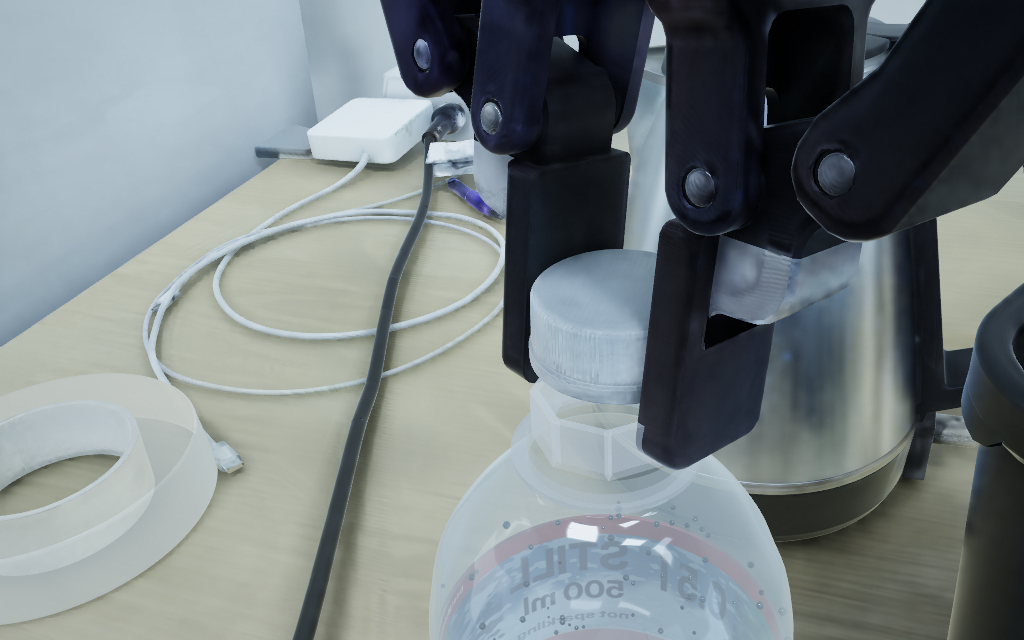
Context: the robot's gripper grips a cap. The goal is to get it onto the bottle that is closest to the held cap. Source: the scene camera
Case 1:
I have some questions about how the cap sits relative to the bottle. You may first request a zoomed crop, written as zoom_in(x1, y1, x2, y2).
zoom_in(450, 210, 790, 550)
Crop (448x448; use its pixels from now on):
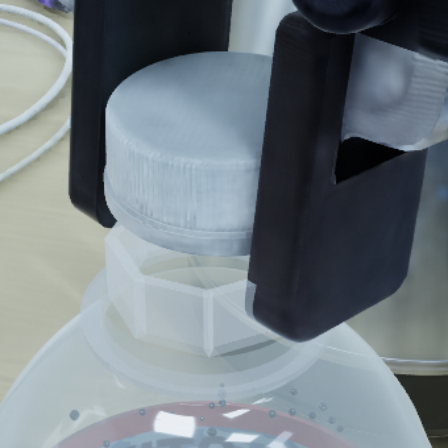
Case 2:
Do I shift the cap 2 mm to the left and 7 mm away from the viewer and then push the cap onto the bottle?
No. That move goes the wrong way. Shift the cap 2 mm to the left and 7 mm toward the viewer. Then guide it straight on.
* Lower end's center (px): (222,188)
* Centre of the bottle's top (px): (204,235)
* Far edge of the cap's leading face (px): (221,128)
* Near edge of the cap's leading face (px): (223,258)
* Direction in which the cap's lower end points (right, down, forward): [0.07, 0.86, 0.51]
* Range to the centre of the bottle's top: 14.7 cm
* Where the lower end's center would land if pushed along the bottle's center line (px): (222,201)
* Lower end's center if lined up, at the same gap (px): (204,221)
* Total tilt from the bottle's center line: 0°
